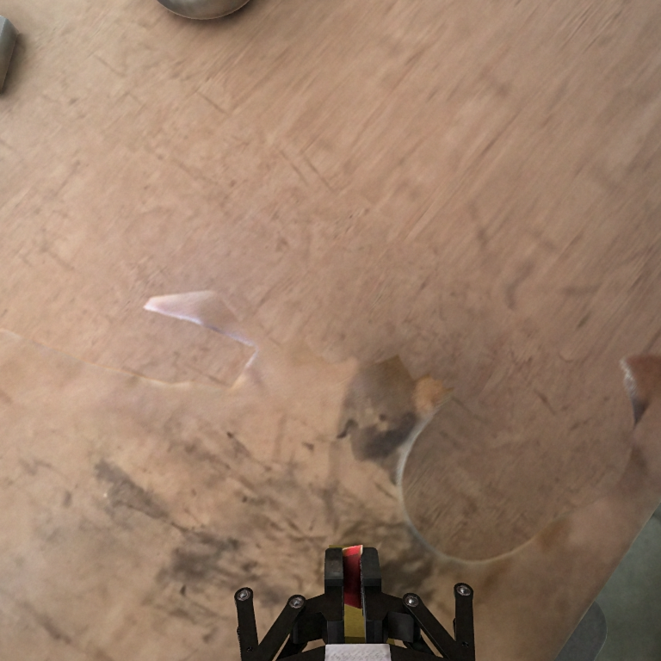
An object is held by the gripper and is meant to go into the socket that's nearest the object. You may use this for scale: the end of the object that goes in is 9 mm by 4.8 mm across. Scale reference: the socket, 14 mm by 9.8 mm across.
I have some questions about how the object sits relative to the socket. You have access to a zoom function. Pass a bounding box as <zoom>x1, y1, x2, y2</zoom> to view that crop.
<zoom>240, 471, 430, 661</zoom>
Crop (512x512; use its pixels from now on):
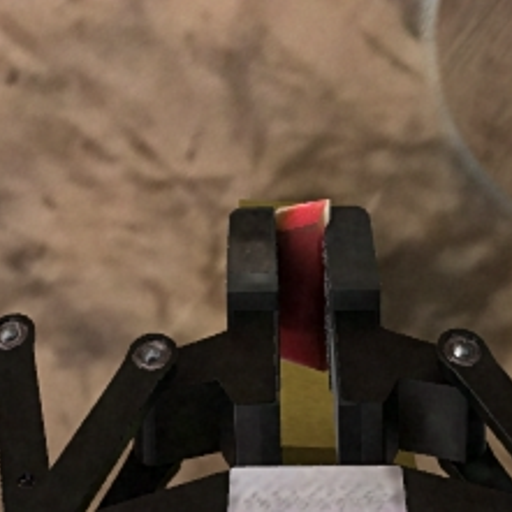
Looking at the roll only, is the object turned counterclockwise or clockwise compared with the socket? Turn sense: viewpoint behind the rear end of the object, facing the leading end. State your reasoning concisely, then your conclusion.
Across its leading end, its midline runs from [280, 354] to [329, 369]
Matched to the socket, that would run from [278, 363] to [330, 361]
So it's rolled about 26° clockwise
=> clockwise
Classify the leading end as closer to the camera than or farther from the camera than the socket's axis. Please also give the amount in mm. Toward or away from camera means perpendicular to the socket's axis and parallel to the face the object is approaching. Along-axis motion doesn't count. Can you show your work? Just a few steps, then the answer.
Leading end at [304, 362], socket at [318, 467]
Gap along the axis ≈ 15.9 mm
Pushed straight in, it lands at [300, 466]
Its miss has a component of 1.9 px closer to the camera
Scale that way ≈ 4.15 px/mm
Offset = 1.9 / 4.15 = 0.5 mm
=> 0.5 mm closer
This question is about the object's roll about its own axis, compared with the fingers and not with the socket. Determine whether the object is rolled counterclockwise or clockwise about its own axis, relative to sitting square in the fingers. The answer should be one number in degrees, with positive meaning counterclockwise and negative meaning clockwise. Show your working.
Across its leading end, its midline runs from [280, 354] to [329, 369]
Square in the fingers, that would run from [278, 362] to [330, 361]
So it's rolled about 25° clockwise
=> -25
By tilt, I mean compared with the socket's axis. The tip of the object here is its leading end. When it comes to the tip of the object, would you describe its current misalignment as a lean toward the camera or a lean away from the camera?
Away
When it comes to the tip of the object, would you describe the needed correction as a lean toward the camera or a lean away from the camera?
Toward
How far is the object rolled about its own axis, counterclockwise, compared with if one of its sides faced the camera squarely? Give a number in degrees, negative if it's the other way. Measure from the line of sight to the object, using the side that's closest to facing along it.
-23
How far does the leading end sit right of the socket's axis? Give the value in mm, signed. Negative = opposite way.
-2.9
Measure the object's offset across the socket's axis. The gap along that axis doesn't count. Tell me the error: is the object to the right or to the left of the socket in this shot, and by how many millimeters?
To the left, 2.9 millimeters
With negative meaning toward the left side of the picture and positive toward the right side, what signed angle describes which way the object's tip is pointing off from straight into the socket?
+4°
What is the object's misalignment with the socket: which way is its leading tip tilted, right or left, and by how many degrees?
Right, 4 degrees
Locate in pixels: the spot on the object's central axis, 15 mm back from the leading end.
[301, 271]
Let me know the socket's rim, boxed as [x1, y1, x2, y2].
[274, 445, 361, 489]
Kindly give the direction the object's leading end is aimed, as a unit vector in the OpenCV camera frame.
[0.03, 1.00, 0.01]
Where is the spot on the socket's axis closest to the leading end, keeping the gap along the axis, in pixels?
[322, 362]
